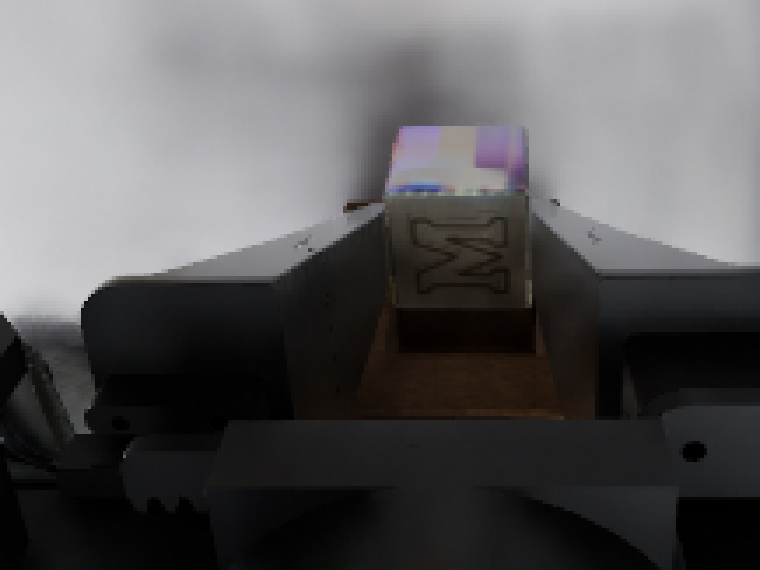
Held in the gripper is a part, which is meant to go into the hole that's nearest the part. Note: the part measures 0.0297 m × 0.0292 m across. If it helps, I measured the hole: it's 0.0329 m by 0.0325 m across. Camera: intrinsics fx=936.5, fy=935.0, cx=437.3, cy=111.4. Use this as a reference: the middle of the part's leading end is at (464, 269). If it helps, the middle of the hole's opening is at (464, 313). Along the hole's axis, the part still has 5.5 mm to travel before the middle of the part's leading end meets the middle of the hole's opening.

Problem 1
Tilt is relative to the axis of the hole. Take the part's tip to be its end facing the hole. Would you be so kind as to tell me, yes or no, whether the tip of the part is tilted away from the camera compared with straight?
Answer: Yes

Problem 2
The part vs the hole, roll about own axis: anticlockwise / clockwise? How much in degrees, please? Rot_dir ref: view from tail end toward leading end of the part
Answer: 1° clockwise

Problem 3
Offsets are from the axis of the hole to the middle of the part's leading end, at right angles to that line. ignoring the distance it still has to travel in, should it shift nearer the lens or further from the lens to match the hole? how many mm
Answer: nearer the lens, 10 mm

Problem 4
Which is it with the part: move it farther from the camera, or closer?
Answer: Move it closer to the camera, 10 mm.

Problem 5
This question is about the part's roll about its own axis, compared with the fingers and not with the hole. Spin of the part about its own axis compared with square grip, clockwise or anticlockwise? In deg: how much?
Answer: 1° clockwise

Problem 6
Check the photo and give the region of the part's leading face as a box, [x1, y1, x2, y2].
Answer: [393, 232, 531, 311]

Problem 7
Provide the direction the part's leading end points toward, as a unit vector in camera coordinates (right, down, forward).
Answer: [0.05, 0.89, 0.46]

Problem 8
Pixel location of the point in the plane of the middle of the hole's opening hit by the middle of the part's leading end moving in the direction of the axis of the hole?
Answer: (464, 291)
